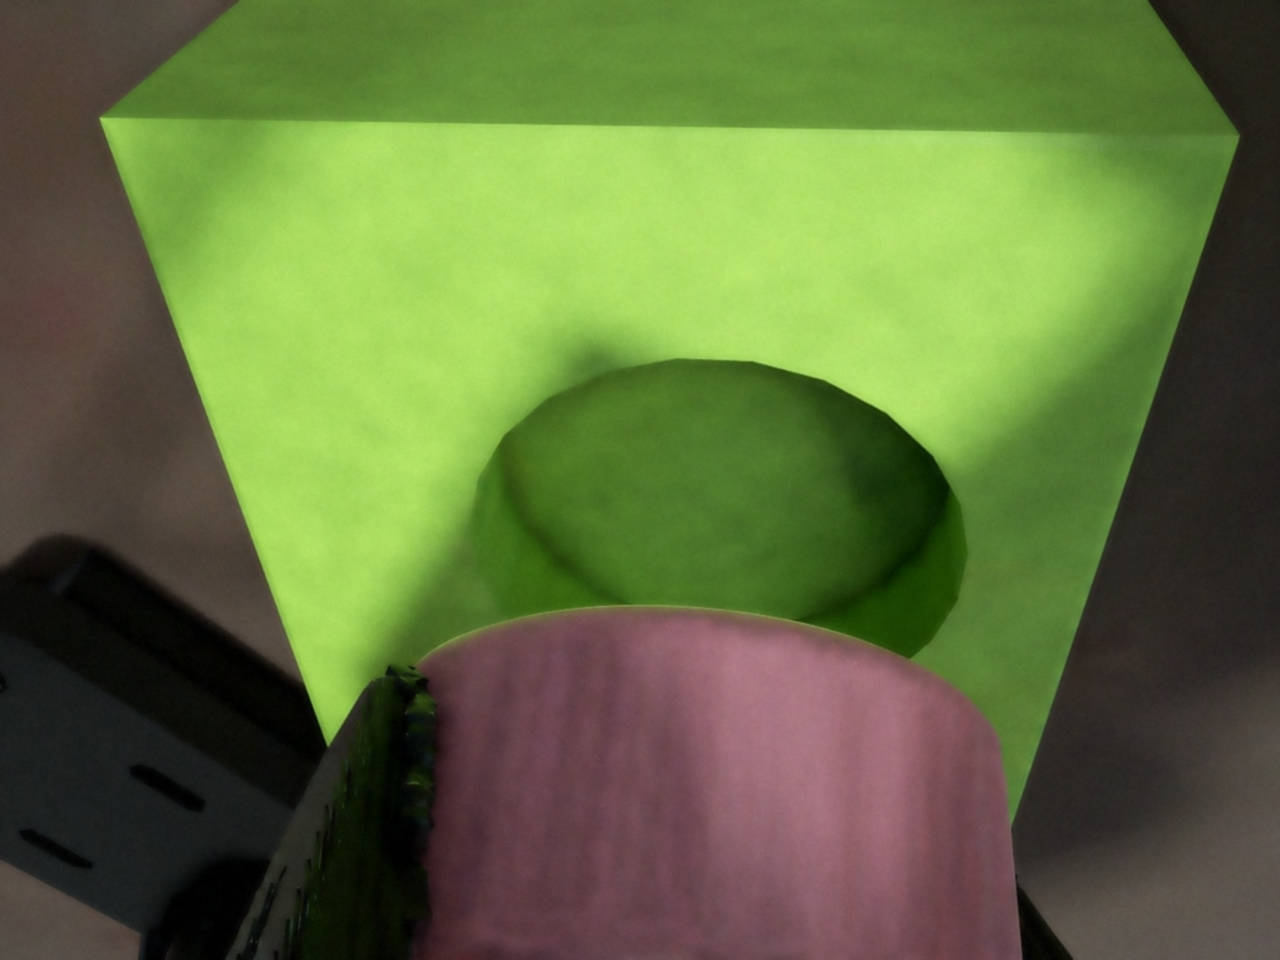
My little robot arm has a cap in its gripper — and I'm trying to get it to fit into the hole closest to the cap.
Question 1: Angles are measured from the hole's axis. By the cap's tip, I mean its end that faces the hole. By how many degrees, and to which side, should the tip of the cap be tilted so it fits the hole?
1.7° to the right

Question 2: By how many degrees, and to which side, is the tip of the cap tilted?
1.7° to the left

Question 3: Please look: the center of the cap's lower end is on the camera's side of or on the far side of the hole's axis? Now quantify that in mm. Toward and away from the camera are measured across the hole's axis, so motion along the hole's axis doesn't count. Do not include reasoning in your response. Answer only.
camera's side, 5.3 mm

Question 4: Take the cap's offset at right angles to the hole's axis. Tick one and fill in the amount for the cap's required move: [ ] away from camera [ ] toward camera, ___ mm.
Away from camera, 5.3 mm

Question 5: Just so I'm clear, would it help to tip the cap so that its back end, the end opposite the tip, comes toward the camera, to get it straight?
Yes
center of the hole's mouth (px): [712, 562]
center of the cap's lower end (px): [690, 728]
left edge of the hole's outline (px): [470, 536]
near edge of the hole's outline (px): [733, 358]
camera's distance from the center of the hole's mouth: 12.5 cm
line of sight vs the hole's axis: 45.1°
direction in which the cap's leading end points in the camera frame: [0.09, -0.83, 0.55]
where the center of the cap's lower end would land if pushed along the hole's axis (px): [711, 527]
